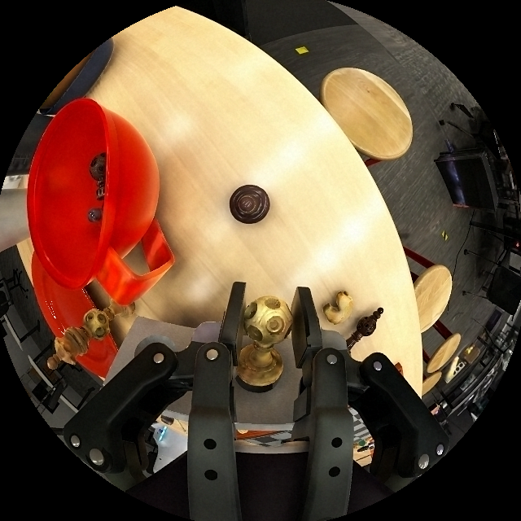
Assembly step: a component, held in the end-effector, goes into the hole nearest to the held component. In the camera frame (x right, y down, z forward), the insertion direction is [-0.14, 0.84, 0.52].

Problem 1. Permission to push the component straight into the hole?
No. Swing the component's tail end 3° to the right and 7° nearer to the camera, pivoting on its leading end. Then guide it straight in.
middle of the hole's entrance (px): (257,370)
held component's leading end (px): (258,367)
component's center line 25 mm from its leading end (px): (263,345)
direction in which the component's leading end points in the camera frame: [-0.12, 0.91, 0.41]
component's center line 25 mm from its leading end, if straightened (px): (264,349)
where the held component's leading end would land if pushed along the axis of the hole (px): (257,370)
